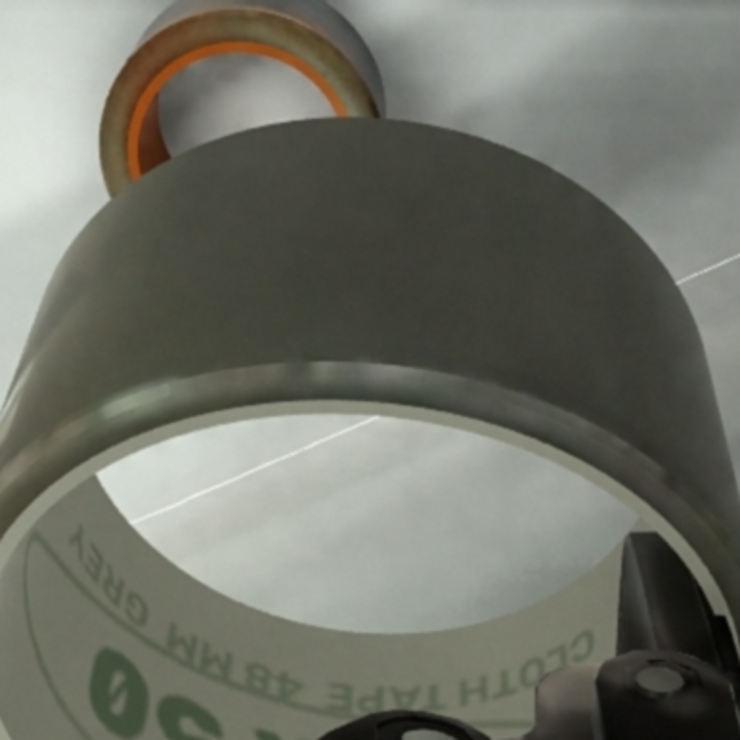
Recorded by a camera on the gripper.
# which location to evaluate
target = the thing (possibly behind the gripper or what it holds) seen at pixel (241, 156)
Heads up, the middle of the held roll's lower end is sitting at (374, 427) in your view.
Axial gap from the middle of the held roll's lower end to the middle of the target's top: 74.9 mm
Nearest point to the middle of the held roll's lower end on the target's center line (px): (186, 347)
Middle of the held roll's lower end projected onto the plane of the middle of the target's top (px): (381, 221)
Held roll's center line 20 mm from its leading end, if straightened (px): (371, 507)
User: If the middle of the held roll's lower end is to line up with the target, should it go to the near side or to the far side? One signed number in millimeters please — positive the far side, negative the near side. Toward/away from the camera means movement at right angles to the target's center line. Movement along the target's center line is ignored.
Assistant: -6.8
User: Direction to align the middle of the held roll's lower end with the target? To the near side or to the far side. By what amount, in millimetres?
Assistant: 6.8 mm to the near side
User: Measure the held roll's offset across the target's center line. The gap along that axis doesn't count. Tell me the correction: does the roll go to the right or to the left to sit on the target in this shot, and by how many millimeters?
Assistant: To the left, 25.0 millimeters
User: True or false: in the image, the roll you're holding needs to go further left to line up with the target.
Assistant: True
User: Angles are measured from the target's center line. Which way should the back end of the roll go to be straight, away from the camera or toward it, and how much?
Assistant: Toward the camera, 9.3 degrees.
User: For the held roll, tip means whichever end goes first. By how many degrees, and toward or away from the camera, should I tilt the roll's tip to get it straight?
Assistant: 9.3 degrees, away from the camera.
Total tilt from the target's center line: 9.3°
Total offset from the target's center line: 25.9 mm
